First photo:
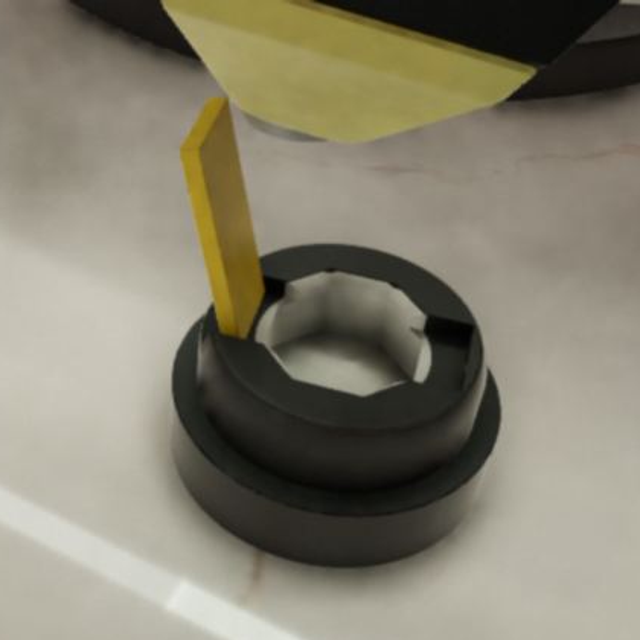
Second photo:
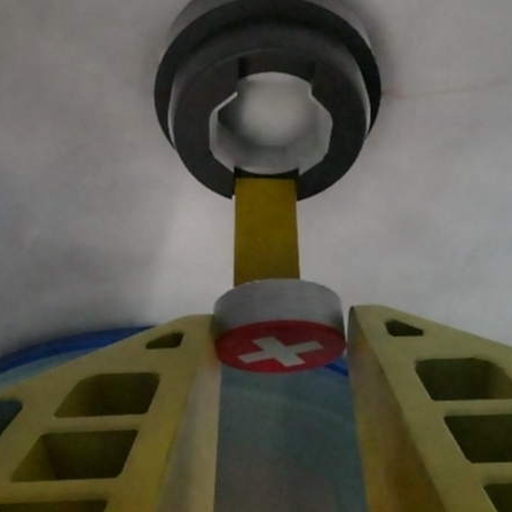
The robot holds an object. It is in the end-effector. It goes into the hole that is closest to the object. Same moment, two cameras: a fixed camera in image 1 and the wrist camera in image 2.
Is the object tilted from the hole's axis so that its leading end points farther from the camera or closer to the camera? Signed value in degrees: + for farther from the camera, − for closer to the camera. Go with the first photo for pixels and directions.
-1
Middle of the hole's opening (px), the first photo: (358, 331)
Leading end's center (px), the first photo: (326, 97)
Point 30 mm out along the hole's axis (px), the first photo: (390, 167)
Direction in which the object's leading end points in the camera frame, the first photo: [0.18, 0.75, 0.64]
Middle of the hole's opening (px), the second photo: (270, 128)
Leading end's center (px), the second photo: (277, 306)
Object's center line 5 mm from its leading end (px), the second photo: (278, 334)
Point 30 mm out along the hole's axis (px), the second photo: (277, 230)
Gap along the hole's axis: 38.6 mm
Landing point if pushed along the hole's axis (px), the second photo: (269, 164)
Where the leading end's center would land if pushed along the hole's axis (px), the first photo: (295, 317)

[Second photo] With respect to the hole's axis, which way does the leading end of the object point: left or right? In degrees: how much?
1 degree right
